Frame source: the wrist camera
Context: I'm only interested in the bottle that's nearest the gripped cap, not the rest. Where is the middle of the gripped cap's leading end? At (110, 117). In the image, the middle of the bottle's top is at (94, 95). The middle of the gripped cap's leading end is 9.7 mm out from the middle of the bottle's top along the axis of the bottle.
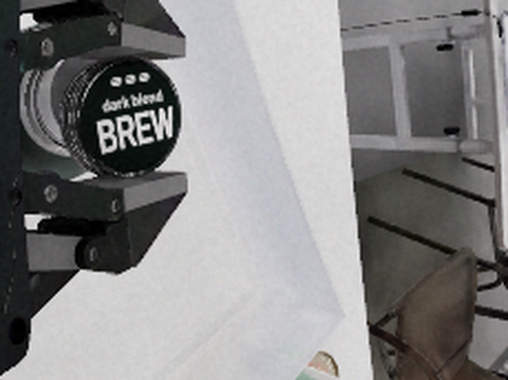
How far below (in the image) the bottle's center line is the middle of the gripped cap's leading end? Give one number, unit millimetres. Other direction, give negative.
8.1
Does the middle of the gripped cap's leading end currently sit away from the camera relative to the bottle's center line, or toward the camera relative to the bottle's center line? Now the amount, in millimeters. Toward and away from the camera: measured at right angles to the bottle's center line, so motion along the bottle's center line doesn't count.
1.2 mm away
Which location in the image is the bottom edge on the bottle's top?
(99, 144)
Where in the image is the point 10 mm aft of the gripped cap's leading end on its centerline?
(122, 117)
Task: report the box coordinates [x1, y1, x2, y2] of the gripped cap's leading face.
[57, 60, 159, 175]
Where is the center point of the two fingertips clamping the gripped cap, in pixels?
(152, 116)
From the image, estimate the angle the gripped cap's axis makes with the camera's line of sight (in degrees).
23
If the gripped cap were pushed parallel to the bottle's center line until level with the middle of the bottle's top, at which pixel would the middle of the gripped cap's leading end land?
(100, 118)
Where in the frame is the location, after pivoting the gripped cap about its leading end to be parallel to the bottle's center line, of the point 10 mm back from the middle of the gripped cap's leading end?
(123, 116)
